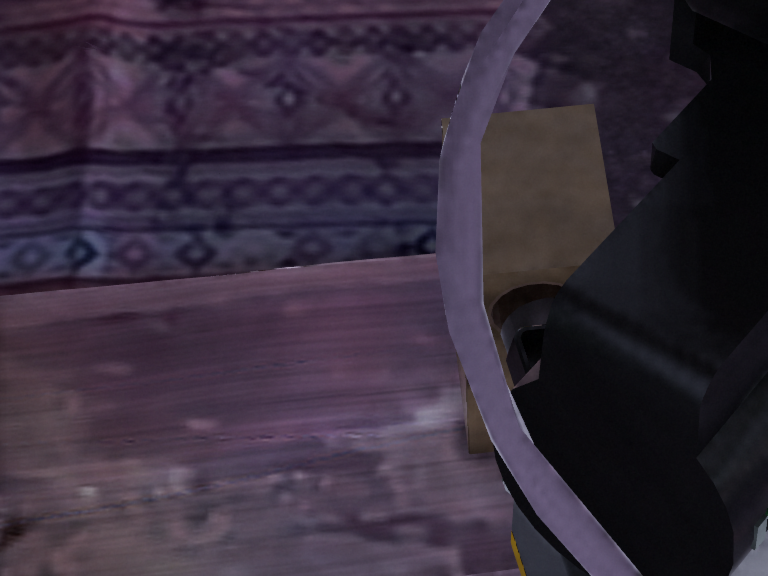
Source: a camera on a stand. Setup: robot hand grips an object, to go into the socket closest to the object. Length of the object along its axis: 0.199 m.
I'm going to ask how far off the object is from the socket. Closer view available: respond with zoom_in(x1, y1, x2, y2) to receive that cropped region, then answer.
zoom_in(460, 250, 640, 430)
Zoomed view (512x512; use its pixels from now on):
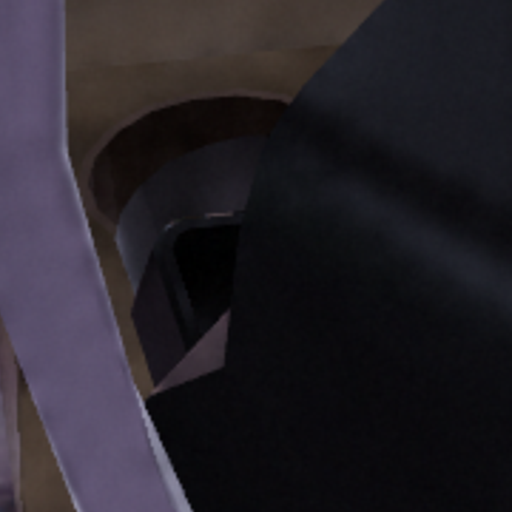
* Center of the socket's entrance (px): x=215, y=170
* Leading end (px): x=227, y=211
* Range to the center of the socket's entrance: 87.3 cm
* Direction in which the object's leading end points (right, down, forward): [-0.25, -0.74, 0.62]
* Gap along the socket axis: 6.2 mm
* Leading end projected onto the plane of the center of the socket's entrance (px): x=220, y=160
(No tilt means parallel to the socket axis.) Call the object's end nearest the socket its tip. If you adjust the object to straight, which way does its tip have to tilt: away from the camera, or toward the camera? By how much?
Toward the camera, 2 degrees
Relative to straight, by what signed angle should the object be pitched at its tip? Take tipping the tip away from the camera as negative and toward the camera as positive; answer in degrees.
+2°
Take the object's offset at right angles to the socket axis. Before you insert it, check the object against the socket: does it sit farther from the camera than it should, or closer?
Closer
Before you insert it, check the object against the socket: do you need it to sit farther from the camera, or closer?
Farther
